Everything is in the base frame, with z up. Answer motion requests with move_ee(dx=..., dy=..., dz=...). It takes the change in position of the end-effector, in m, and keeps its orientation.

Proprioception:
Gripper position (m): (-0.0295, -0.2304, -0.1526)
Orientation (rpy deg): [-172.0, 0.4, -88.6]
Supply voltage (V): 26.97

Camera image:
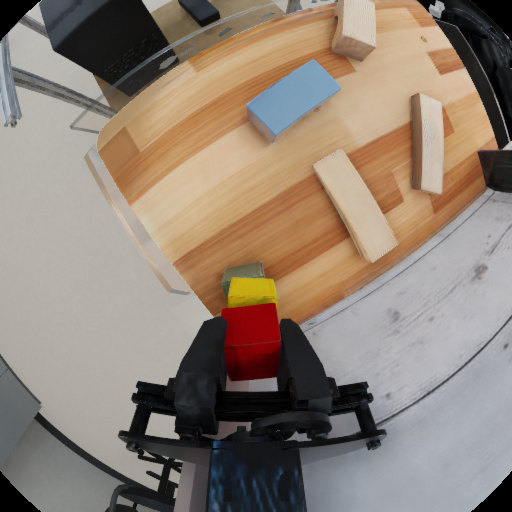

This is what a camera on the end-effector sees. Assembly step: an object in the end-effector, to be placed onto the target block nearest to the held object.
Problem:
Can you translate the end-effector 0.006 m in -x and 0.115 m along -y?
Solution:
move_ee(dx=-0.0060, dy=-0.1150, dz=0.0000)
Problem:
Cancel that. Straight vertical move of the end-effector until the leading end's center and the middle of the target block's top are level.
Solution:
move_ee(dx=0.0000, dy=0.0000, dz=-0.0061)
